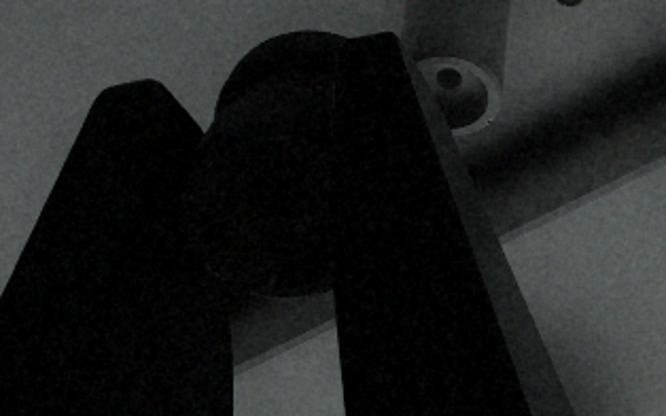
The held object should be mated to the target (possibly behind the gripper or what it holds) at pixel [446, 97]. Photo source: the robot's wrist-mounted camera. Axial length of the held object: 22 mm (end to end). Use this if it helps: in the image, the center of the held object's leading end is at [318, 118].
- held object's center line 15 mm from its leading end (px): [274, 215]
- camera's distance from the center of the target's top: 14.4 cm
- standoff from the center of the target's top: 2 mm
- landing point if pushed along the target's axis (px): [323, 98]
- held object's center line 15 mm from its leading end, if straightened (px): [289, 261]

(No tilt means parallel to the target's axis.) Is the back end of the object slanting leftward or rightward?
It slants leftward.

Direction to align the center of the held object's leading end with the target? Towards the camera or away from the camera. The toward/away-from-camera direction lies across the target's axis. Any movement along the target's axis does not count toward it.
towards

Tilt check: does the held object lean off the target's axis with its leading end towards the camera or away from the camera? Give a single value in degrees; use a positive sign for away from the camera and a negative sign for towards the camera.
13.9
